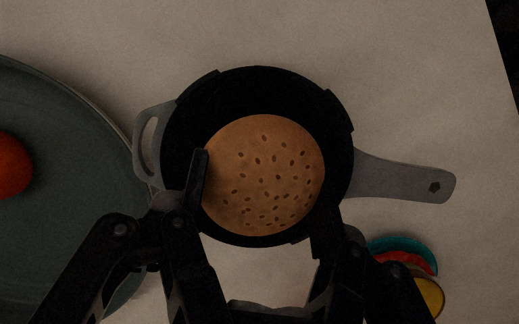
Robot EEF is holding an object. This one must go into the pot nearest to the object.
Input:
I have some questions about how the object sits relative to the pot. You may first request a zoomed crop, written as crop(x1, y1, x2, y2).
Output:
crop(50, 0, 370, 320)
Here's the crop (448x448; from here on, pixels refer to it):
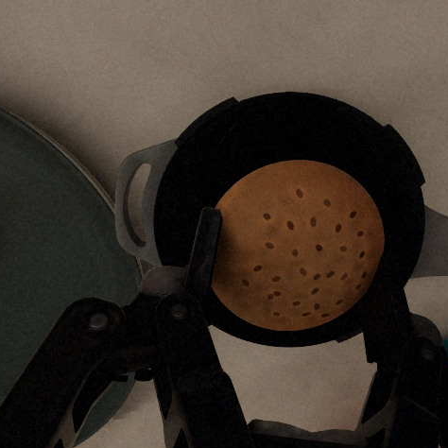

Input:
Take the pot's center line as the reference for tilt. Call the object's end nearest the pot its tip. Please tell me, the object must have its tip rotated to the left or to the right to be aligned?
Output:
To the right.

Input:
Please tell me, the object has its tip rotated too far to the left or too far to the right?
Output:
Too far to the left.

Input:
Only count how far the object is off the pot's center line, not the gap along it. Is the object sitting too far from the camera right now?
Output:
No

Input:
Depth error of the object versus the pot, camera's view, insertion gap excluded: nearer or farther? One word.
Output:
nearer

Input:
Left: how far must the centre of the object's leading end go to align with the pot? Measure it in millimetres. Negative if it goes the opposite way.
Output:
+1
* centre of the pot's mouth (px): [290, 233]
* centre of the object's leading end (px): [293, 245]
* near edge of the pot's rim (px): [279, 96]
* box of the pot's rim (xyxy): [157, 96, 420, 343]
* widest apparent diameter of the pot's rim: 263 px
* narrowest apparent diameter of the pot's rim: 246 px
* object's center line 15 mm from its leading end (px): [297, 263]
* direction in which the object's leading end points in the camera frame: [-0.10, -0.38, 0.92]
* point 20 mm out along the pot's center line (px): [292, 252]
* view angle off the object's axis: 26°
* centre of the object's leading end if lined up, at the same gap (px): [291, 247]
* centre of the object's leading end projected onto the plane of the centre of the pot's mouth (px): [292, 231]
